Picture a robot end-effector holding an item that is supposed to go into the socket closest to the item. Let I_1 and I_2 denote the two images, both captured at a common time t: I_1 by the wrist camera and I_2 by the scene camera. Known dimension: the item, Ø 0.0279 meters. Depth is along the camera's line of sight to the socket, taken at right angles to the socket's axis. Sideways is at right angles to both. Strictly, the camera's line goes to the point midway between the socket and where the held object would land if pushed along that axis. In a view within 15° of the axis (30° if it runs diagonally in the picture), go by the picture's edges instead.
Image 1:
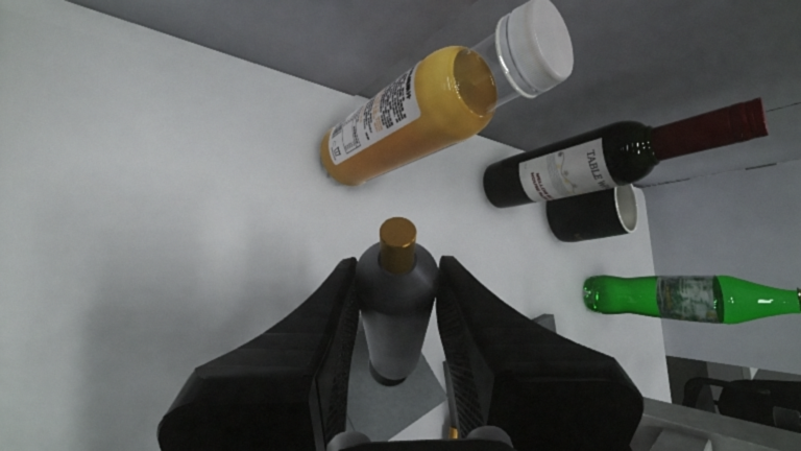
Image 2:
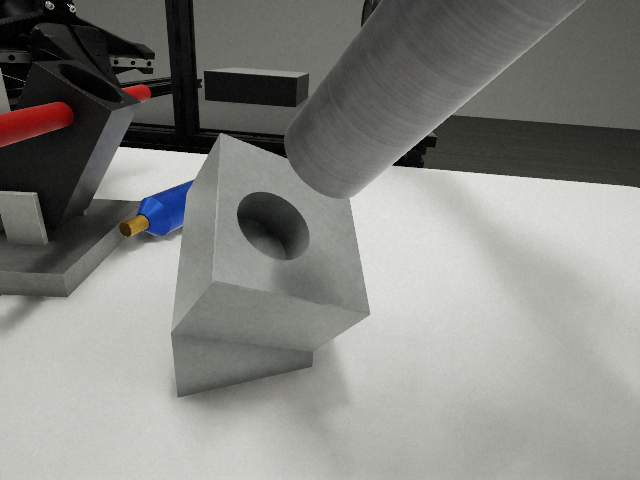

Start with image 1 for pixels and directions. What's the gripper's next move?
Tilt the item's rear end 9° toward the bottom of the picture, pivoting on its leading end. Move the item 1.6 mm to the left and 2.0 mm toward the bottom of the picture. Then push it straight in.
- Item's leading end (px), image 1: x=394, y=353
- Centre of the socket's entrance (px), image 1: x=390, y=362
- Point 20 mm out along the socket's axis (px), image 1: x=391, y=359
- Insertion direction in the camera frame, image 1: [-0.06, 0.45, 0.89]
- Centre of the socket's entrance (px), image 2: x=275, y=224
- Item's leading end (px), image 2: x=324, y=159
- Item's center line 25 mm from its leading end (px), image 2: x=377, y=103
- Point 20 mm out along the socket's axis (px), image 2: x=304, y=190
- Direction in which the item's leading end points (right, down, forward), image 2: [-0.51, 0.41, 0.76]
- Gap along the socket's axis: 35.3 mm
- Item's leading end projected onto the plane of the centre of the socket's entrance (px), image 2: x=269, y=225
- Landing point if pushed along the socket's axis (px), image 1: x=392, y=359
